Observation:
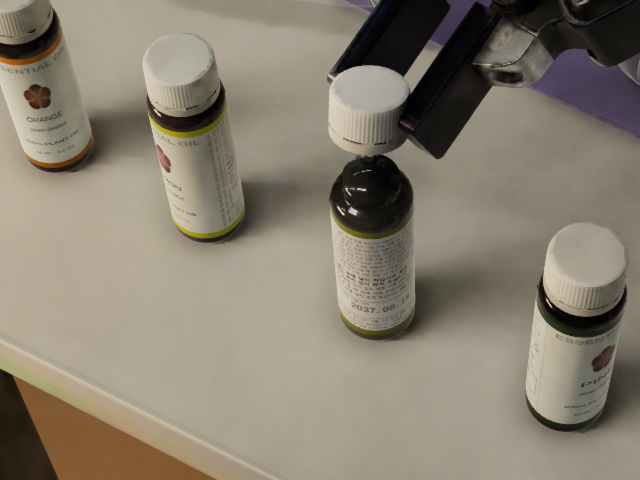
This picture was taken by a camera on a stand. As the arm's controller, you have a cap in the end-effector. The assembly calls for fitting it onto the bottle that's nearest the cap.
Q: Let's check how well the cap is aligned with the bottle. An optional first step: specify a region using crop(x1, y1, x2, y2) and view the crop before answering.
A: crop(260, 40, 470, 250)
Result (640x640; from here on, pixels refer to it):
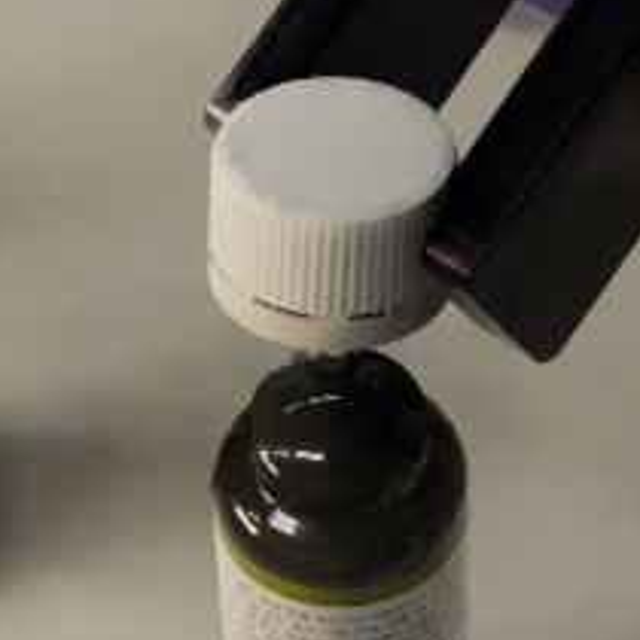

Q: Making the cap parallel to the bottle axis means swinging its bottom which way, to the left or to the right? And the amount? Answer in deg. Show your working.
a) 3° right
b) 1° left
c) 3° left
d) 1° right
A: Bottom at (331, 273)
10 mm back along its center line: (334, 182)
If it were straight, that would be at (328, 200)
The difference has a component of 7.0 px to the right
At about 11.8 px/mm, that's 7.0 / 11.8 = 0.6 mm
Its back end leans asin(0.6 / 10) = 3° that way, so its bottom points to the left
=> a

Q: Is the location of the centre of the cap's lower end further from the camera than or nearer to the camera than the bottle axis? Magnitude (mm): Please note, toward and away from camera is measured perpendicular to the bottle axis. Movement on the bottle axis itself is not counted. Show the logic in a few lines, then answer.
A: Bottom at (331, 273), bottle at (337, 414)
Gap along the axis ≈ 20.9 mm
Pushed straight on, it lands at (338, 418)
Its miss has a component of 3.8 px nearer to the camera
Scale that way ≈ 8.89 px/mm
Offset = 3.8 / 8.89 = 0.4 mm
=> 0.4 mm nearer

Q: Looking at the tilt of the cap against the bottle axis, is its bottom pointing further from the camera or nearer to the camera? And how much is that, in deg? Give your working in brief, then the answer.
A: If it were straight, the cap would be seen about 39° from end-on
It's seen about 51° from end-on
Its back end leans 51 - 39 = 12° further from the camera, so its bottom points nearer to the camera
=> 12° nearer
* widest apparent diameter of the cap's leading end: 247 px
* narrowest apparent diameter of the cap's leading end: 155 px
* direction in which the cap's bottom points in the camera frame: [0.00, 0.73, 0.69]
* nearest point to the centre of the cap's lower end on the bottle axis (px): (331, 270)
